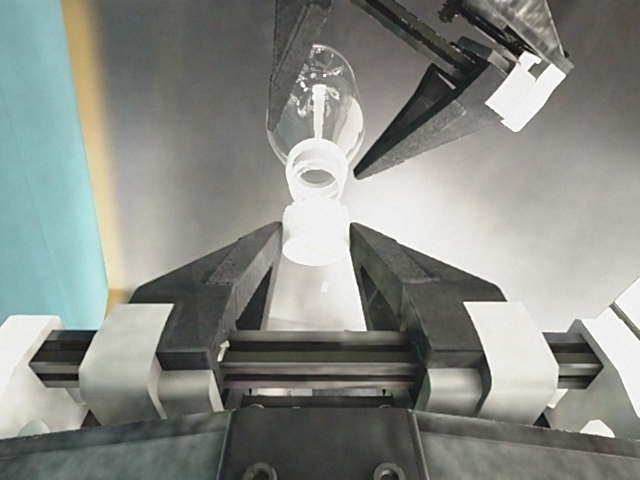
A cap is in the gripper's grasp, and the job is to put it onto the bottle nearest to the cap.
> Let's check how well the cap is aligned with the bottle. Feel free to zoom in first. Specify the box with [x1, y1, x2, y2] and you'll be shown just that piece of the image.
[240, 140, 390, 290]
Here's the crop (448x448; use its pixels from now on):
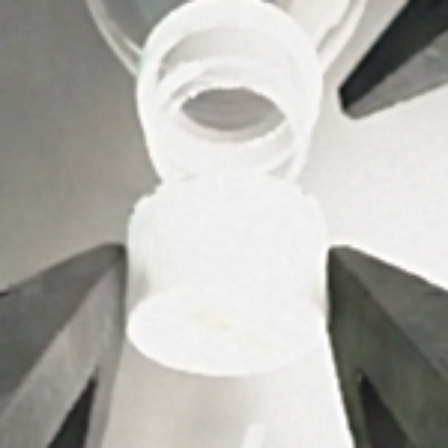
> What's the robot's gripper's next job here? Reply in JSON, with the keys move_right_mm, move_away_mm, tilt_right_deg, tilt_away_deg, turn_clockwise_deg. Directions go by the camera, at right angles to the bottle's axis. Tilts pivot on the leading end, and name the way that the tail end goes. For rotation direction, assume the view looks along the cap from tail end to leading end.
{"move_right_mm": 0.4, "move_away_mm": -7.9, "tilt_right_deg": 0, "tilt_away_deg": -23, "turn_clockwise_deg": 0}
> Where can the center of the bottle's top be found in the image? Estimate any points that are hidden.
[228, 147]
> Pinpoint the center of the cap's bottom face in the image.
[226, 228]
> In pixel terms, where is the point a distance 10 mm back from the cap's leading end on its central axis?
[226, 283]
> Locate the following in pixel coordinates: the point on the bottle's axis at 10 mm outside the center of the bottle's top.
[228, 180]
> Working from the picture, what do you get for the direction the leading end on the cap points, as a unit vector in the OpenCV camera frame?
[0.00, -0.87, 0.49]
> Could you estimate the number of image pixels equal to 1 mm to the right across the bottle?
6.3
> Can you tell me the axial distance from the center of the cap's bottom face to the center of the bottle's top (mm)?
11.1
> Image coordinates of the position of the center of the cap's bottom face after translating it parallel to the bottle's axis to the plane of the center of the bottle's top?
[226, 190]
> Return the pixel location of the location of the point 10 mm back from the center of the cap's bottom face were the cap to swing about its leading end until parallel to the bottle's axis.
[227, 265]
